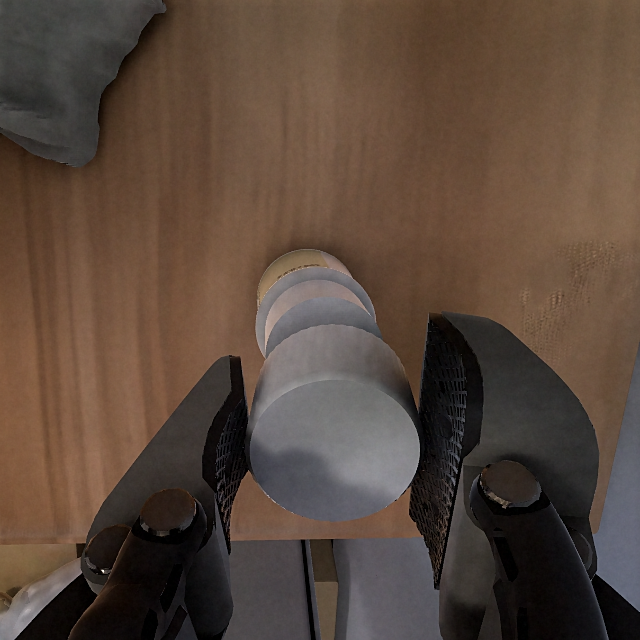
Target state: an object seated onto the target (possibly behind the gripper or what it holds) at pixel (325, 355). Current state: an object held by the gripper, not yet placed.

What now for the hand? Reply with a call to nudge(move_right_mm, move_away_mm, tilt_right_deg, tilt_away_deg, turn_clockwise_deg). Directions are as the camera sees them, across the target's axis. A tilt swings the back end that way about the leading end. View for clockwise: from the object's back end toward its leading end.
nudge(1.3, -3.8, 7, -5, 0)
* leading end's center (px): (332,394)
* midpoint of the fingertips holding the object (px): (332,364)
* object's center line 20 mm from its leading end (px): (334,443)
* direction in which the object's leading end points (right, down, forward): [0.00, -0.38, 0.92]
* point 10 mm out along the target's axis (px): (329,368)
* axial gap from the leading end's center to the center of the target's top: 17.0 mm
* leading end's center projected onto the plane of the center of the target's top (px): (324,369)
